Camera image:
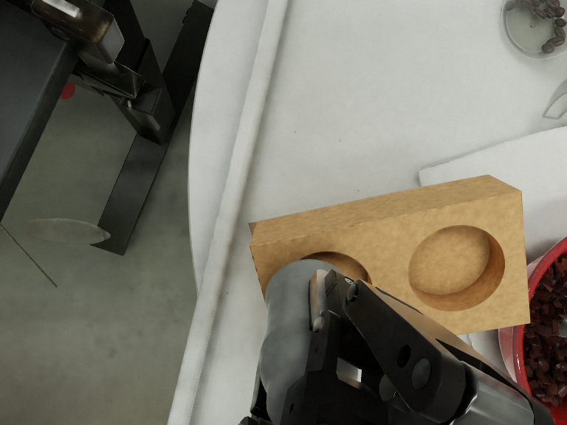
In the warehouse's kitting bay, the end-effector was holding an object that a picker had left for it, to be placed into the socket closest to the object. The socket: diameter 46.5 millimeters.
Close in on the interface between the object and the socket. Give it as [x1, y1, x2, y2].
[230, 170, 450, 390]
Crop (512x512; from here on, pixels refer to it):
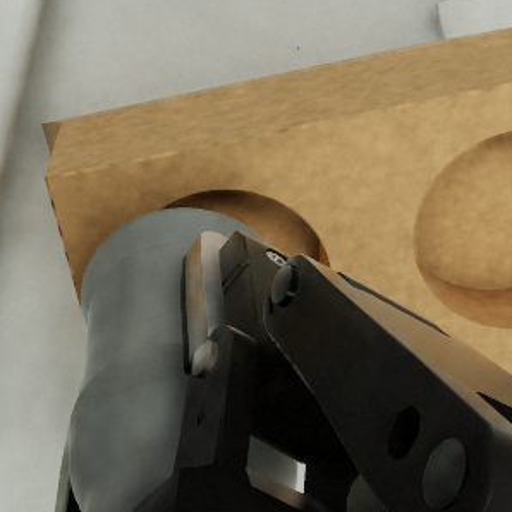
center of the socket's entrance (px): (224, 287)
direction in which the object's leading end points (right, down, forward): [0.07, -0.36, 0.93]
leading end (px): (185, 298)
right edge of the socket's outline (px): (332, 281)

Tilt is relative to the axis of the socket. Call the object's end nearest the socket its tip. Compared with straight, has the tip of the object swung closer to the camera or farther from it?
closer
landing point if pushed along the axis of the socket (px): (184, 281)
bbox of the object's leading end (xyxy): [81, 206, 289, 384]
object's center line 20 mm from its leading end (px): (184, 356)
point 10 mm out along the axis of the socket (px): (227, 311)

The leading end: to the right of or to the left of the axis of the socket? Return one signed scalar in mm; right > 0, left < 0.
-9

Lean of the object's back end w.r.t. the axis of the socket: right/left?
left
